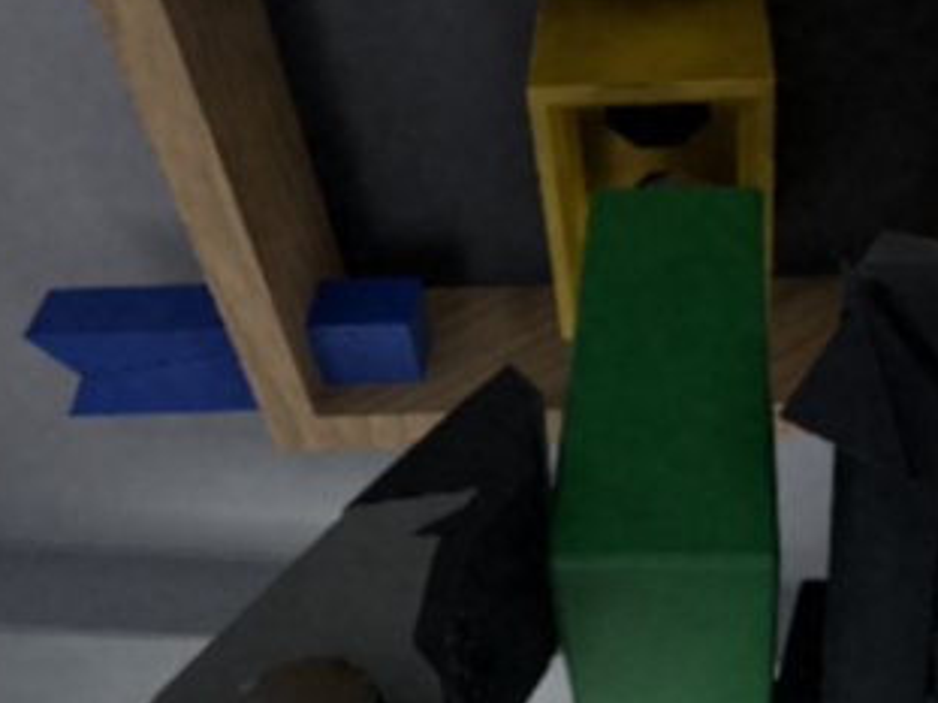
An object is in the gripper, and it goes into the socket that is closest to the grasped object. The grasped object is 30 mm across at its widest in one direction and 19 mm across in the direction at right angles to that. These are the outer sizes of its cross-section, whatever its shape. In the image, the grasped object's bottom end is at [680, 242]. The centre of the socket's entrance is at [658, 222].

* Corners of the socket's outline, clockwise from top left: [550, 106], [753, 99], [751, 321], [579, 327]
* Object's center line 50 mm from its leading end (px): [669, 595]
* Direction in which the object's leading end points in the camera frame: [0.02, -0.70, 0.71]
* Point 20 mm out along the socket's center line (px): [658, 338]
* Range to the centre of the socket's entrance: 14.3 cm
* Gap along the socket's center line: 0.9 mm
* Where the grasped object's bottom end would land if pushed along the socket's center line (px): [680, 237]
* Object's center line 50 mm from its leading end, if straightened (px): [685, 594]
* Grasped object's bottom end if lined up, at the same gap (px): [658, 227]
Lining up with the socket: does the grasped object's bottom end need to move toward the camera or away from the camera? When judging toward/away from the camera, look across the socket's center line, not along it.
Toward
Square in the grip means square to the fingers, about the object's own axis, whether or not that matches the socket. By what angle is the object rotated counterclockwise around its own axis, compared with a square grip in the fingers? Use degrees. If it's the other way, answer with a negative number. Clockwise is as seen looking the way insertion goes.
0
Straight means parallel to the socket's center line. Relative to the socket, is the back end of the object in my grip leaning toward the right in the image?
No
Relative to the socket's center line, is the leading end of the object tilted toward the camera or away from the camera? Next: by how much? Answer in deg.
0 degrees
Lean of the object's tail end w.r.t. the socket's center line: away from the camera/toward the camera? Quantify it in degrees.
0 degrees
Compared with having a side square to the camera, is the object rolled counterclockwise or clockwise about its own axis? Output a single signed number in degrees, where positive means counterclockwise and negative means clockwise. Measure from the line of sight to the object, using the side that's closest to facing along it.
3
